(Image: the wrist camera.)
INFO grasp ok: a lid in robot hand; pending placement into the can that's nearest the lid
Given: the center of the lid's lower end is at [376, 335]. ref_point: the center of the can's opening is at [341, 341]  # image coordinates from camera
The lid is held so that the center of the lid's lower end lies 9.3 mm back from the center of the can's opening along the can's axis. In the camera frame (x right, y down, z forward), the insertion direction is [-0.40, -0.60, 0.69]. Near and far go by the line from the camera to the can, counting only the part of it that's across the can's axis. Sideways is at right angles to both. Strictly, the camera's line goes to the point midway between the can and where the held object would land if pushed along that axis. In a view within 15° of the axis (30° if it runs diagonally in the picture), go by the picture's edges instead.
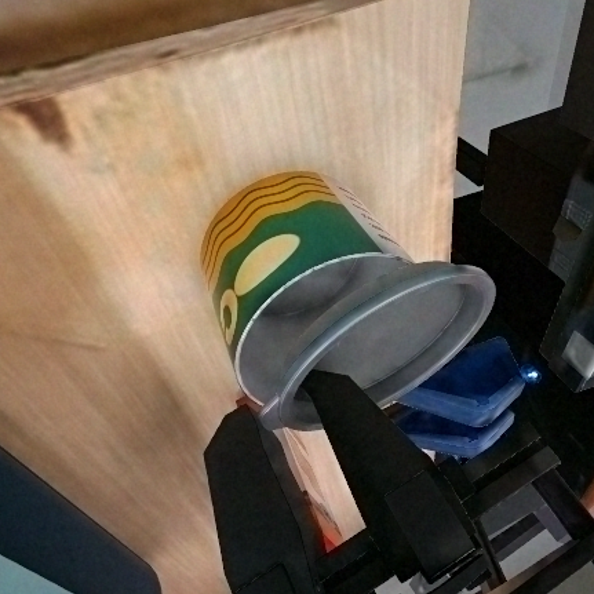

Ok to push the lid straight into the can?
No. Tilt the lid's rear end 13° towards the camera, pivoting on its leading end. Move the lid 9.5 mm left and 5.9 mm away from the camera. Then slide it straight in.
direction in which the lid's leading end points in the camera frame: [-0.47, -0.72, 0.51]
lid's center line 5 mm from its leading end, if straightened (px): [384, 348]
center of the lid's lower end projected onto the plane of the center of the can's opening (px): [361, 314]
